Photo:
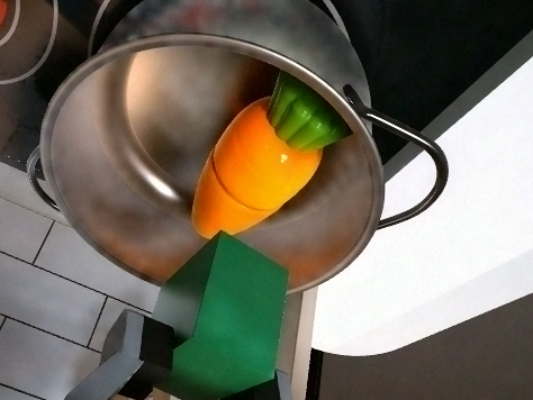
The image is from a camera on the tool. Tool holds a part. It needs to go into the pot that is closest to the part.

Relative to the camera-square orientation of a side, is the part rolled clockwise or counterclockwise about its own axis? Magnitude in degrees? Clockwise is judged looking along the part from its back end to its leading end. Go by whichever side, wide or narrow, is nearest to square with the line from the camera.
clockwise, 26°
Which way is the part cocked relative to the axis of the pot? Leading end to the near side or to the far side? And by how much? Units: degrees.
far side, 3°
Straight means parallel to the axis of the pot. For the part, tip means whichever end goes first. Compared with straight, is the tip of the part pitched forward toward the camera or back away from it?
The tip is pitched back away from the camera.
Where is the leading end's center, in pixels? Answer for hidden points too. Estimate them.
(220, 278)
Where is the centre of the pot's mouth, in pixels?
(199, 209)
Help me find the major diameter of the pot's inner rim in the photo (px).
333 px
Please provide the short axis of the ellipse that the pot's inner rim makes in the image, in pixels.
243 px
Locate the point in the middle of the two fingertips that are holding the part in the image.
(197, 349)
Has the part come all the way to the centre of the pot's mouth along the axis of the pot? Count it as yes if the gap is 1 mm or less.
no
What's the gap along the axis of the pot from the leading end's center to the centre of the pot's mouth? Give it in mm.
27.6 mm
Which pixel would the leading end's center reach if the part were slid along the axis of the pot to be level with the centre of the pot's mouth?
(235, 217)
